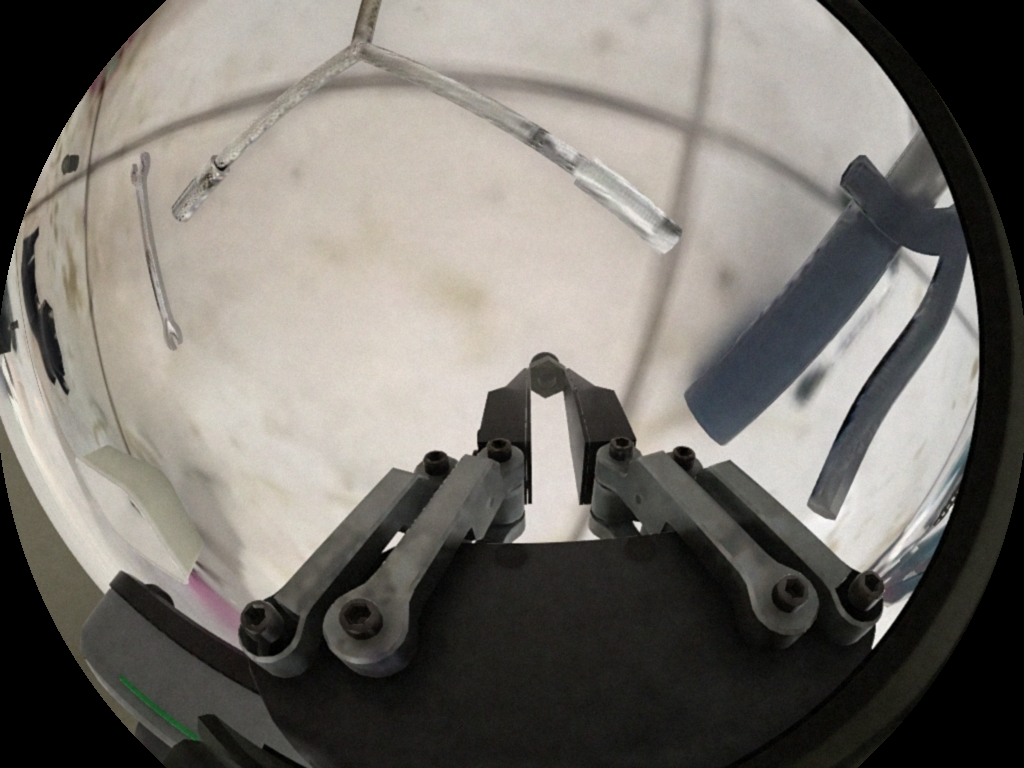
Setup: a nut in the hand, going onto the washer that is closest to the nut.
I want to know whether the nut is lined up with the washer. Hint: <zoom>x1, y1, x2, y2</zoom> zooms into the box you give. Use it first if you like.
<zoom>470, 320, 570, 420</zoom>
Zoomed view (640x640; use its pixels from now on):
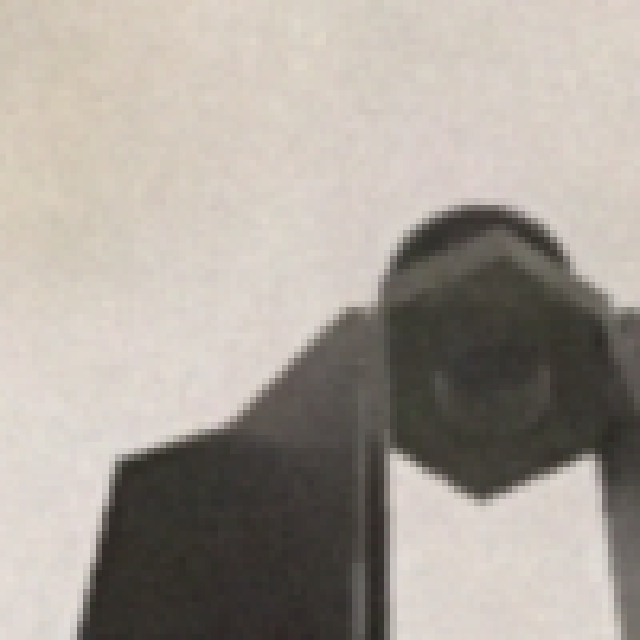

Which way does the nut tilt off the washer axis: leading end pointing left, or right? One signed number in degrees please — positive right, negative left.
0

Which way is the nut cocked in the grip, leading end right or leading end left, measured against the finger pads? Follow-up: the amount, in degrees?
0°

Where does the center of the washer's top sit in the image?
[480, 311]

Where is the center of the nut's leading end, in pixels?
[488, 344]

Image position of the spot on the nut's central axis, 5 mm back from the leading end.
[492, 378]

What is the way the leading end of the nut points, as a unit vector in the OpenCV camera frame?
[0.04, -0.43, 0.90]

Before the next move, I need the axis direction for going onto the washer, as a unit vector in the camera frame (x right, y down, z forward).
[0.05, -0.40, 0.91]

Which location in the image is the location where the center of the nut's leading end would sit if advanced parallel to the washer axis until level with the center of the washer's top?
[482, 289]

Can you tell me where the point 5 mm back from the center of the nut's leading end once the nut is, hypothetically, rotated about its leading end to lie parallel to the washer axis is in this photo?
[491, 376]

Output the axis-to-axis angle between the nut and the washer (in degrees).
2°
